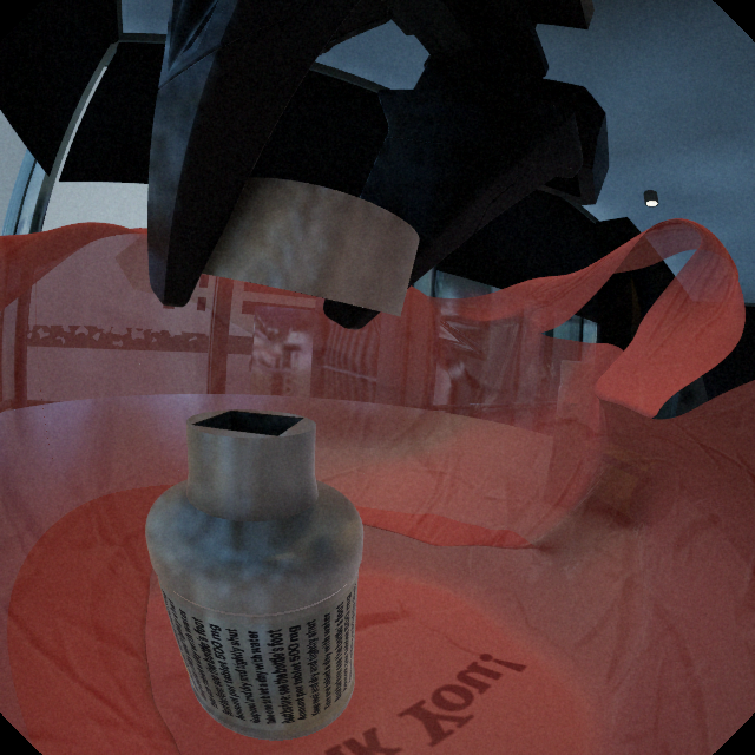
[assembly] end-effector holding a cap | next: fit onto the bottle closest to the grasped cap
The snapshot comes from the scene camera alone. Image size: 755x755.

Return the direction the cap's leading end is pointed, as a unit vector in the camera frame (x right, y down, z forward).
[-0.24, 0.95, 0.18]
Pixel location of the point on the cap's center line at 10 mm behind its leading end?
(307, 238)
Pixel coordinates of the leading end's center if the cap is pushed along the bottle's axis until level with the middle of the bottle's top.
(286, 442)
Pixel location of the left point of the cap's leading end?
(190, 271)
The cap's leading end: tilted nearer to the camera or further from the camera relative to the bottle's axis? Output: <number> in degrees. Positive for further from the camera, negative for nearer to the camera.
9.5
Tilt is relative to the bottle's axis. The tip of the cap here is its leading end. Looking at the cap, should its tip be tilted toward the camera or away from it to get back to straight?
toward
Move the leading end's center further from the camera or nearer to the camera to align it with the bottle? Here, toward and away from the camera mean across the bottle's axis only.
further
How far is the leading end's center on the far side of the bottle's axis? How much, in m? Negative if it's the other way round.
-0.018
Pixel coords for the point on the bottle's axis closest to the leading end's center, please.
(256, 301)
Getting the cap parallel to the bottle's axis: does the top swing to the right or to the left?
left
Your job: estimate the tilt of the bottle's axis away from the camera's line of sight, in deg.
77.8
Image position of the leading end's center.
(294, 291)
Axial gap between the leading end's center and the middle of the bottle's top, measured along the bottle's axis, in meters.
0.028 m
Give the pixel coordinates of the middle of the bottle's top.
(250, 421)
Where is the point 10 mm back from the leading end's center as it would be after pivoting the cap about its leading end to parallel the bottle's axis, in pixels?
(299, 239)
